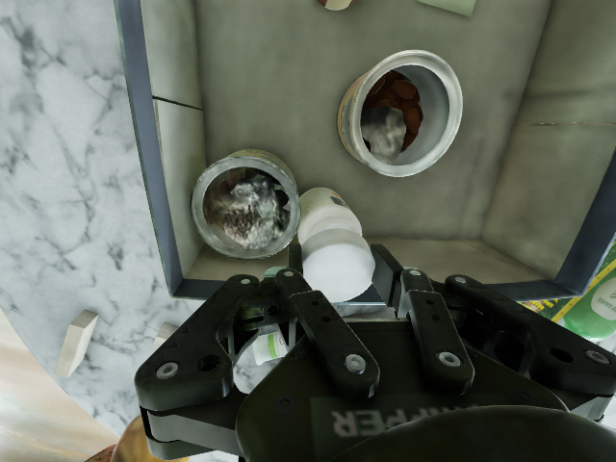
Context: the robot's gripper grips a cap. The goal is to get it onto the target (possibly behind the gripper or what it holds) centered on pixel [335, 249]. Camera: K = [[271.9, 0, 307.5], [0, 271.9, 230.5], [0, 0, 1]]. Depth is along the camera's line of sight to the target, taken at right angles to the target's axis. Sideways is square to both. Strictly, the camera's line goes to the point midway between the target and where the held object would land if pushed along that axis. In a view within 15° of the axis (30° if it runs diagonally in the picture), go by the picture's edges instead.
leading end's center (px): x=333, y=259
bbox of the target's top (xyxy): [308, 223, 363, 273]
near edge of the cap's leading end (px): x=320, y=230
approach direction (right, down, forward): [-0.10, -0.37, 0.93]
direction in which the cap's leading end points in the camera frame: [-0.06, -0.54, 0.84]
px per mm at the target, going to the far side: 1.2
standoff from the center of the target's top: 2.45 cm
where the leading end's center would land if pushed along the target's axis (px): x=327, y=243
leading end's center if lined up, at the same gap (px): x=343, y=265
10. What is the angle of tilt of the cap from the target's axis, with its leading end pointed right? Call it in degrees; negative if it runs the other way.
6
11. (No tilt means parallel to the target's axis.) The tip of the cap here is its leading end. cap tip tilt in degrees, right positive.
6
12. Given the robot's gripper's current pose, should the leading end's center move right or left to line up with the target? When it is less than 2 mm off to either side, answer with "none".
right
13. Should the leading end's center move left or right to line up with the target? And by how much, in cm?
right, 0.42 cm
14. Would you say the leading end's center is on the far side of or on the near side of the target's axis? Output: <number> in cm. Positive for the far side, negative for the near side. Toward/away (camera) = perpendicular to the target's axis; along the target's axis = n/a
-0.68
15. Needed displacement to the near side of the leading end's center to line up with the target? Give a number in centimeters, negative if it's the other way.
-0.68
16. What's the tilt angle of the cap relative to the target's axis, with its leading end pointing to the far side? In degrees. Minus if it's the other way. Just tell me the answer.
-10
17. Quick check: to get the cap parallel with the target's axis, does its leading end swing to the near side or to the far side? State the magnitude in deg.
far side, 10 deg
